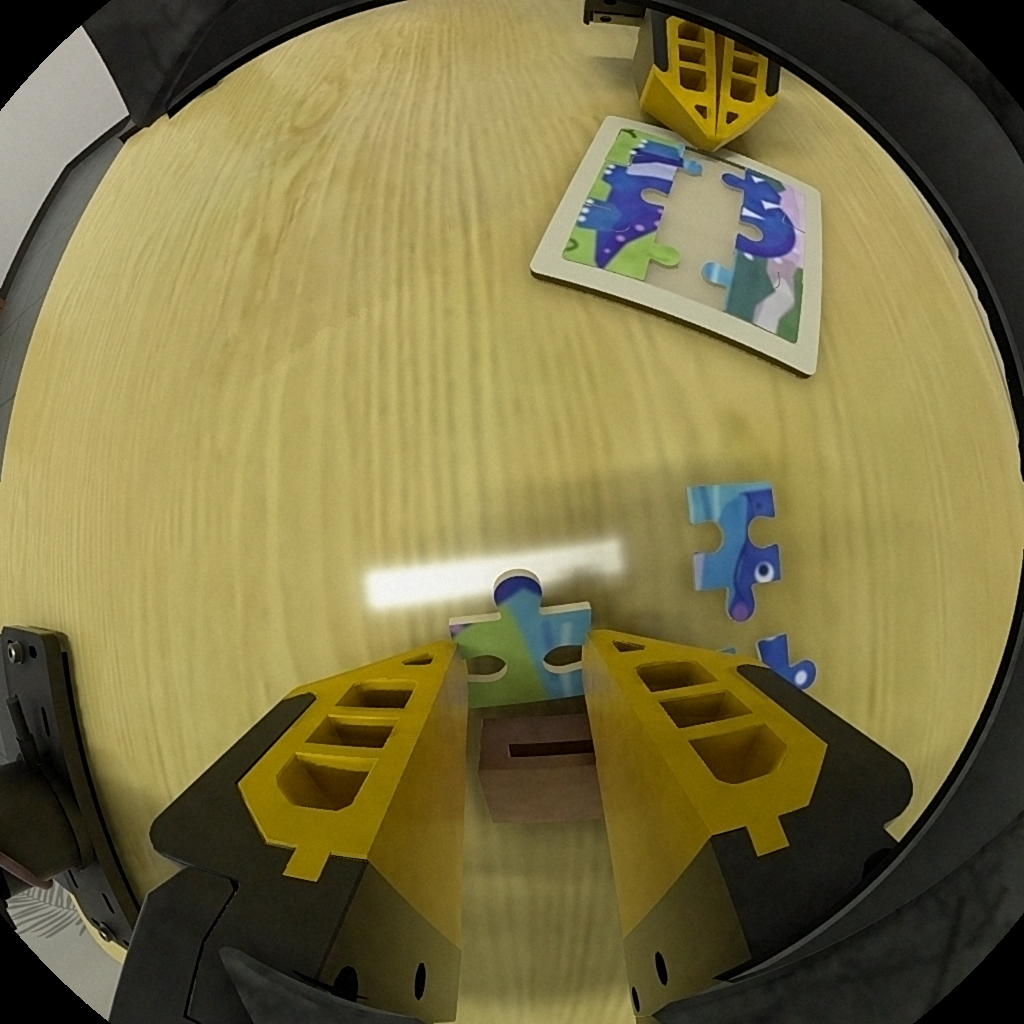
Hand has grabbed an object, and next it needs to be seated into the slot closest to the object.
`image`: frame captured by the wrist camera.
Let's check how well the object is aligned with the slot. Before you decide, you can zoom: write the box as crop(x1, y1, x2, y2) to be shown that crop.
crop(400, 480, 720, 800)
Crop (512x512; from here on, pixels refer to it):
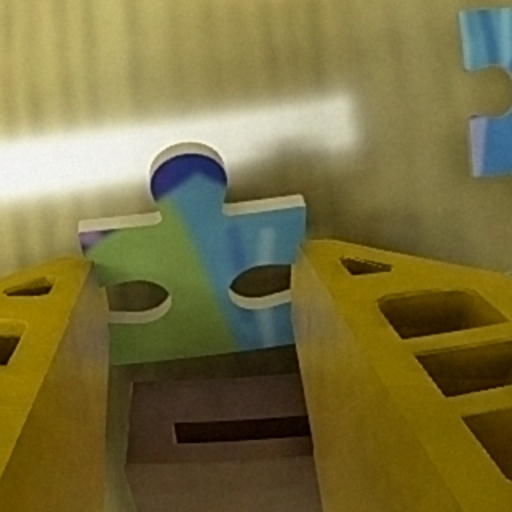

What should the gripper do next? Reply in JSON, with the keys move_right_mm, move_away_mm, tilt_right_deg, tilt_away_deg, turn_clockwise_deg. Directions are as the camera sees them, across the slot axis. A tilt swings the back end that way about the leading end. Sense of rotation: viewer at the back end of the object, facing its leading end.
{"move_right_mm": 9.8, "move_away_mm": -12.9, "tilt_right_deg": -1, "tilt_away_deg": 5, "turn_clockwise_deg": 6}

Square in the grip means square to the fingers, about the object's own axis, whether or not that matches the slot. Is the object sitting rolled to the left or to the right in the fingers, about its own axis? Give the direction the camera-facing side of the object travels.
right

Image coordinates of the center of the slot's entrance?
(278, 427)

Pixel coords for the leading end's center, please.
(205, 350)

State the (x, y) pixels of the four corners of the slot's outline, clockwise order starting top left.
(173, 422), (380, 407), (384, 427), (172, 443)

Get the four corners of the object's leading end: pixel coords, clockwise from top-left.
(112, 354), (295, 331), (298, 342), (112, 365)

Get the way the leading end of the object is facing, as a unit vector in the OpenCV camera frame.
[0.08, 0.85, 0.52]

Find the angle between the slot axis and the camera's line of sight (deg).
33

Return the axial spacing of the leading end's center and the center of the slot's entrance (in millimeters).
3.3

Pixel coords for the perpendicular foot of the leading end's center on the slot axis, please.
(278, 415)

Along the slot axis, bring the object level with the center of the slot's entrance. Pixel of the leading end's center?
(206, 363)

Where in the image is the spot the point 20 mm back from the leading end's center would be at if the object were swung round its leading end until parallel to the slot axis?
(194, 253)
